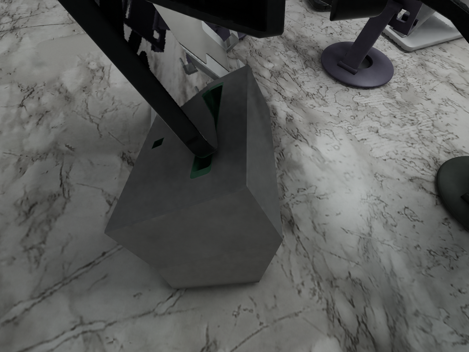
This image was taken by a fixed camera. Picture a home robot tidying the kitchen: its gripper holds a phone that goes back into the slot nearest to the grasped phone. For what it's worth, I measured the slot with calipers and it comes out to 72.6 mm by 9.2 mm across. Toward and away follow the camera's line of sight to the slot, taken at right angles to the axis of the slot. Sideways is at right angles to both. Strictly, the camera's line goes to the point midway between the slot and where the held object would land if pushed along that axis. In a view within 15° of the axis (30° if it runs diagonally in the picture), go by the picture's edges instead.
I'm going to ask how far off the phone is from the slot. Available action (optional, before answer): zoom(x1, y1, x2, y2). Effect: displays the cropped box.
zoom(10, 0, 270, 260)
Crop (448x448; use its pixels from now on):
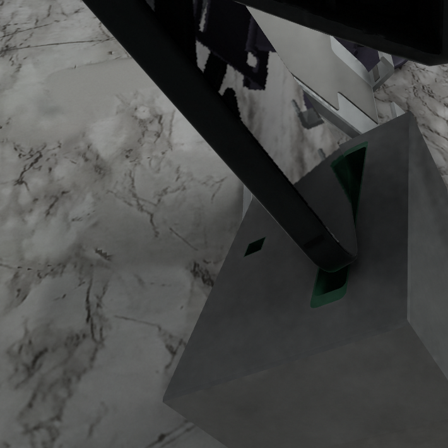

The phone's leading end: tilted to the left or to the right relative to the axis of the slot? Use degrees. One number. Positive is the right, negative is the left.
+3

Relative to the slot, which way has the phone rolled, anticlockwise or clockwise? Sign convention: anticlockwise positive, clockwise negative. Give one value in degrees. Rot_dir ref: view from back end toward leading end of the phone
+10

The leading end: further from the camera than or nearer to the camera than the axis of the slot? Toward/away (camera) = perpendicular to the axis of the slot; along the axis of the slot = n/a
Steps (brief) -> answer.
Leading end at (342, 210), slot at (344, 208)
Gap along the axis ≈ 0.7 mm
Pushed straight in, it lands at (343, 211)
Its miss has a component of 2.6 px nearer to the camera
Scale that way ≈ 1.5 px/mm
Offset = 2.6 / 1.5 = 1.7 mm
Answer: nearer

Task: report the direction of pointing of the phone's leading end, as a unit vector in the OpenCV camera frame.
[0.50, 0.62, 0.61]

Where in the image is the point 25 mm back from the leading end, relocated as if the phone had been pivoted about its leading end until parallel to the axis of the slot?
(293, 135)

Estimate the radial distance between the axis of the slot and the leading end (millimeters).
1.9 mm
